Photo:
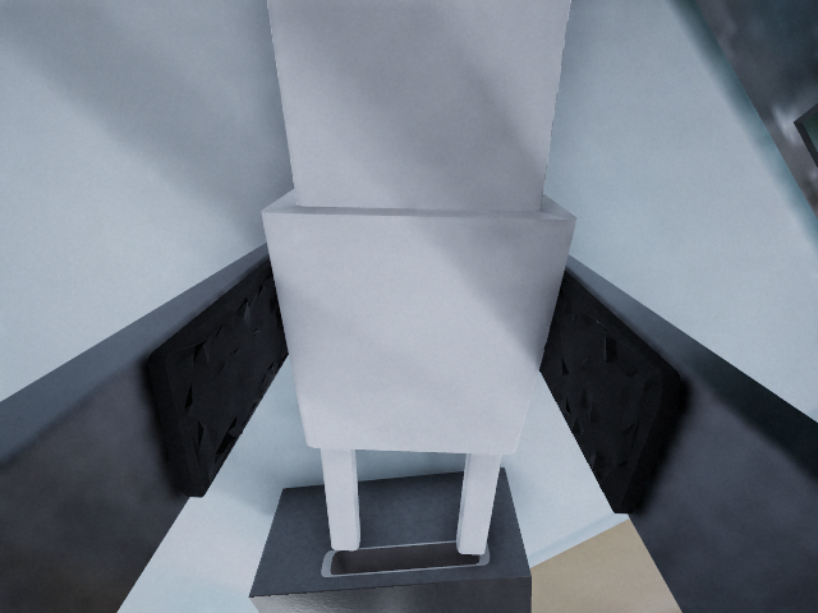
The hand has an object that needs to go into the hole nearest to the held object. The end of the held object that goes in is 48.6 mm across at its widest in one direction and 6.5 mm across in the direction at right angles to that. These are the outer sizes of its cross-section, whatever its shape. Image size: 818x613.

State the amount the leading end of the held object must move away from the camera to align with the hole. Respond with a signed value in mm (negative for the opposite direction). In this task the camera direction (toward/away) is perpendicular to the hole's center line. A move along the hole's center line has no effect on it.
1

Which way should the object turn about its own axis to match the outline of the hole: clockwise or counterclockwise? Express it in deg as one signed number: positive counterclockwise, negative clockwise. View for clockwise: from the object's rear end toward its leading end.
1

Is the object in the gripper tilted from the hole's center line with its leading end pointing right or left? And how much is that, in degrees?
Left, 9°

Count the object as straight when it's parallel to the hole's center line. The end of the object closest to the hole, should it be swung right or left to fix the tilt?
It should be swung right.

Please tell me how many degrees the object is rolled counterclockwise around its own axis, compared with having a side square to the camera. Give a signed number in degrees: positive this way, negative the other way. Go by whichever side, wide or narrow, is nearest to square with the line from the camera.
-1

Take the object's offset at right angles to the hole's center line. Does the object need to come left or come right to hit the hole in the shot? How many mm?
Left, 2 mm

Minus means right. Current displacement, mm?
-2 mm
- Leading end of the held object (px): (408, 543)
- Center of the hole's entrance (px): (404, 557)
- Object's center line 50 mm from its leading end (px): (409, 427)
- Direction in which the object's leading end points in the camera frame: [-0.01, 0.88, 0.47]
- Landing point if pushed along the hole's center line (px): (412, 558)
